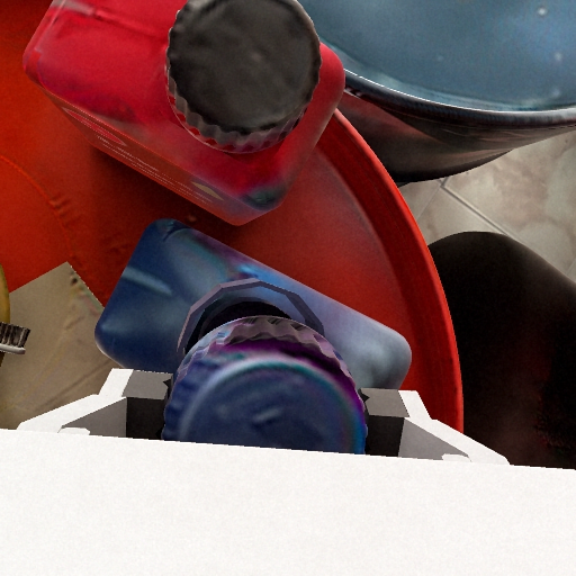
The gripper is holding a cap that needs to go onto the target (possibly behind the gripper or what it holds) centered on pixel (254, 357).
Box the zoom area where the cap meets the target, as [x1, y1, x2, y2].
[80, 200, 430, 550]
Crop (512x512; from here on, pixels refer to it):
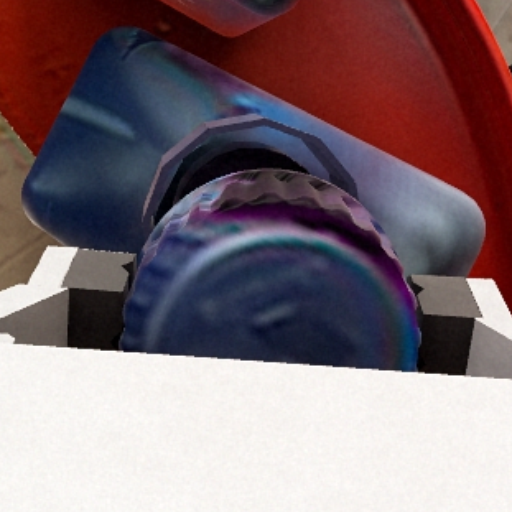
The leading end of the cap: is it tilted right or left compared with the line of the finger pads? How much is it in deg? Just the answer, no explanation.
0°
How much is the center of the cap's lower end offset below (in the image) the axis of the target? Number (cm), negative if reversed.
1.1
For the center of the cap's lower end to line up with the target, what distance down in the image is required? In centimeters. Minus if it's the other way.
-1.1
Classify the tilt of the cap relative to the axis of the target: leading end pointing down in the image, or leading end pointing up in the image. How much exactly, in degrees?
0°
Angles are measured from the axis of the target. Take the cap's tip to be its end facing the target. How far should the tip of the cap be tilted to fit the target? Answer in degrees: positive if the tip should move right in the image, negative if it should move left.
-5°
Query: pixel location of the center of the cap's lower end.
[268, 304]
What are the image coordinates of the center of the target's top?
[255, 230]
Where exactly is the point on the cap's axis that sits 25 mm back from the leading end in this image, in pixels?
[272, 344]
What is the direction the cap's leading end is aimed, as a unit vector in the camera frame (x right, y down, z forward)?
[-0.06, -0.06, 1.00]
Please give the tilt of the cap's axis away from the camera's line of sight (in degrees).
14°
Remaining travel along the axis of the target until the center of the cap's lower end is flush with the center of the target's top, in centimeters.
Unclear when looking along the axis: roughly 1.1 to 3 cm. A side view would help.
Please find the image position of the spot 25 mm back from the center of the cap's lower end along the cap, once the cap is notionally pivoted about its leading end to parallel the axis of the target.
[286, 344]
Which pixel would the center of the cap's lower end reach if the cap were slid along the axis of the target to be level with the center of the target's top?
[260, 288]
